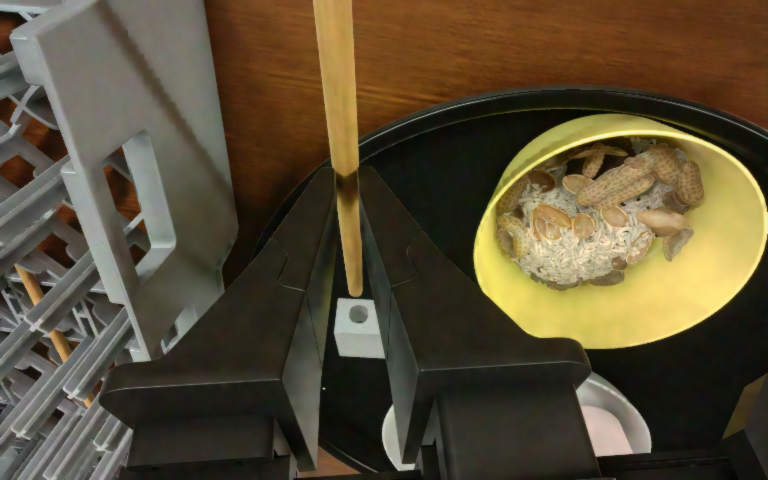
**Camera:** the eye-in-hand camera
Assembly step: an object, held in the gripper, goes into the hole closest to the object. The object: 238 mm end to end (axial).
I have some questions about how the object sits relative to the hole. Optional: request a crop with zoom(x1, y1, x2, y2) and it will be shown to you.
zoom(330, 250, 430, 350)
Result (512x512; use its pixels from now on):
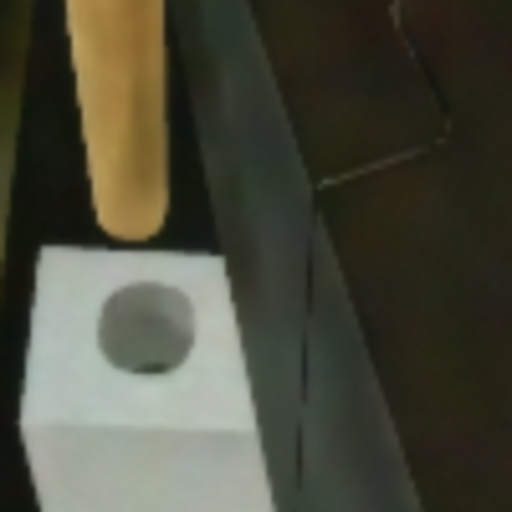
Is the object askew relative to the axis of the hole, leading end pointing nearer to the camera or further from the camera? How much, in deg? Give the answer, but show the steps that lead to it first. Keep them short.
If it were straight, the object would be seen about 27° from end-on
It's seen about 16° from end-on
Its back end leans 27 - 16 = 11° nearer to the camera, so its leading end points further from the camera
=> Further, 11°
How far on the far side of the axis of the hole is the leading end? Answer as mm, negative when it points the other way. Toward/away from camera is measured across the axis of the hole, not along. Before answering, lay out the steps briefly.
Leading end at (131, 209), hole at (147, 328)
Gap along the axis ≈ 23.3 mm
Pushed straight in, it lands at (144, 306)
Its miss has a component of 21.9 px further from the camera
Scale that way ≈ 8.61 px/mm
Offset = 21.9 / 8.61 = 2.5 mm
=> +2.5
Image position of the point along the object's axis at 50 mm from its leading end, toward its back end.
(118, 45)
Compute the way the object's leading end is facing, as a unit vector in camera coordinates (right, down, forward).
[-0.03, 0.36, 0.93]
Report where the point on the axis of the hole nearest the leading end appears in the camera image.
(135, 232)
